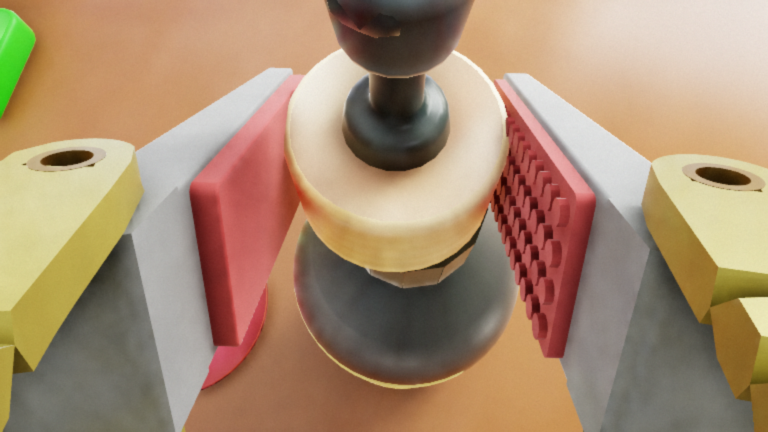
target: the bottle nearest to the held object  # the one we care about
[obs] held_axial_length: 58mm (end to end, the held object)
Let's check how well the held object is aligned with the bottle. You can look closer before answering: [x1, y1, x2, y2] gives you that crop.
[160, 0, 530, 370]
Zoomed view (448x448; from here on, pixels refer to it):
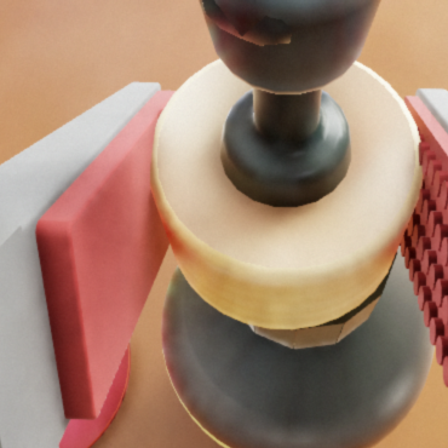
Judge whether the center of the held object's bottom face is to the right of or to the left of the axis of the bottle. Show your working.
Lower end at x=284, y=223, bottle at x=306, y=241
Gap along the axis ≈ 8.4 mm
Pushed straight on, it lands at x=283, y=240
Its miss has a component of 22.8 px to the left
Scale that way ≈ 5.65 px/mm
Offset = 22.8 / 5.65 = 4.0 mm
Final answer: left
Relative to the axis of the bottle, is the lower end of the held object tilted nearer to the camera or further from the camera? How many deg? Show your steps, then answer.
Lower end at x=284, y=223
30 mm back along its center line: x=286, y=113
If it were straight, that would be at x=285, y=131
The difference has a component of 18.9 px further from the camera
At about 7.28 px/mm, that's 18.9 / 7.28 = 2.6 mm
Its top leans asin(2.6 / 30) = 5° that way, so its lower end points nearer to the camera
Final answer: nearer, 5°
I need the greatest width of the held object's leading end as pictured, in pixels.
226 px
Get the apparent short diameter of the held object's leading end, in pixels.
202 px
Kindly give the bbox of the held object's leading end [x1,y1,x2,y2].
[172, 129, 397, 331]
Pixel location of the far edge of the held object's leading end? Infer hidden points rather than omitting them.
x=291, y=128
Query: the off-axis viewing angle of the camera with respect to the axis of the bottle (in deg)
20°
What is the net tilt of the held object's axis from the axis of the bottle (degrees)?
5°
